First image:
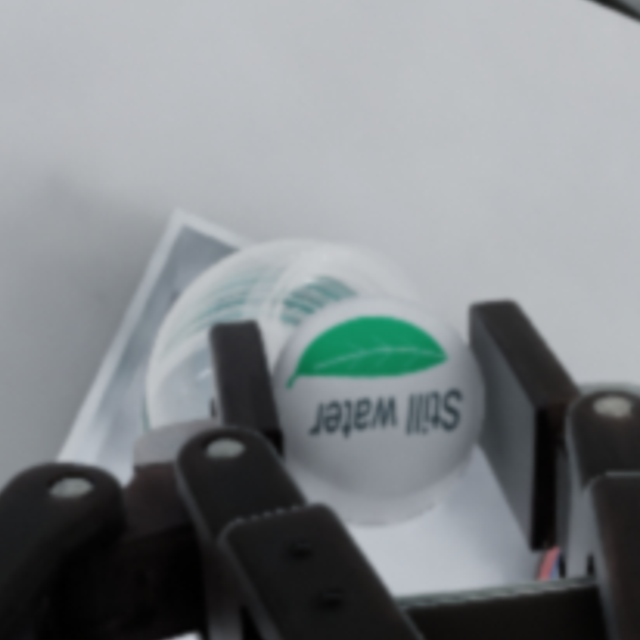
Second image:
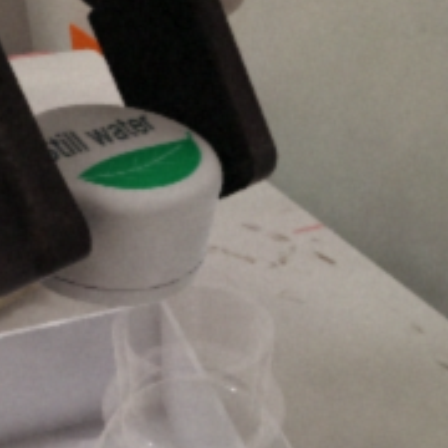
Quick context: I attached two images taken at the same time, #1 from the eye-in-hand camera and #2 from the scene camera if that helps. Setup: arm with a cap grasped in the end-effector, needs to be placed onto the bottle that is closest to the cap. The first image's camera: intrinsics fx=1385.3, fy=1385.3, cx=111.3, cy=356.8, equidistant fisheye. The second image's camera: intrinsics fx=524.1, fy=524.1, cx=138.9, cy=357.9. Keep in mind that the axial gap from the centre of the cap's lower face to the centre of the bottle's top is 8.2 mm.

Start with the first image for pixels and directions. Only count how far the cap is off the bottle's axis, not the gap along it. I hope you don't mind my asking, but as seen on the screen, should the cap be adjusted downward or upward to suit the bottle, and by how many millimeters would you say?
Upward, 18.4 mm
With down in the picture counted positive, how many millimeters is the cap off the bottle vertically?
18.4 mm
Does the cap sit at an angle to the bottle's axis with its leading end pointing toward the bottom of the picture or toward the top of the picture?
down
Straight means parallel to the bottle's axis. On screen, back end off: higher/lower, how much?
Higher, 12°
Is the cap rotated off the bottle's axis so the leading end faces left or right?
right
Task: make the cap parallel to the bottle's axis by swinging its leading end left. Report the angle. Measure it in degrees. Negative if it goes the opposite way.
5
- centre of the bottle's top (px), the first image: (346, 319)
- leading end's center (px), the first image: (369, 426)
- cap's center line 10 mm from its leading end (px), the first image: (375, 404)
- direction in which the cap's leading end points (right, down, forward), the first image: [0.08, 0.37, 0.93]
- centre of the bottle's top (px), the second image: (192, 324)
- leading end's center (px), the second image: (108, 241)
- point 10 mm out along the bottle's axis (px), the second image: (192, 269)
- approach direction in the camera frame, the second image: [0.06, 0.75, 0.66]
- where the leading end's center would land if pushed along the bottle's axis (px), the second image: (113, 282)
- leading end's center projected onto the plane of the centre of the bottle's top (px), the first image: (359, 432)
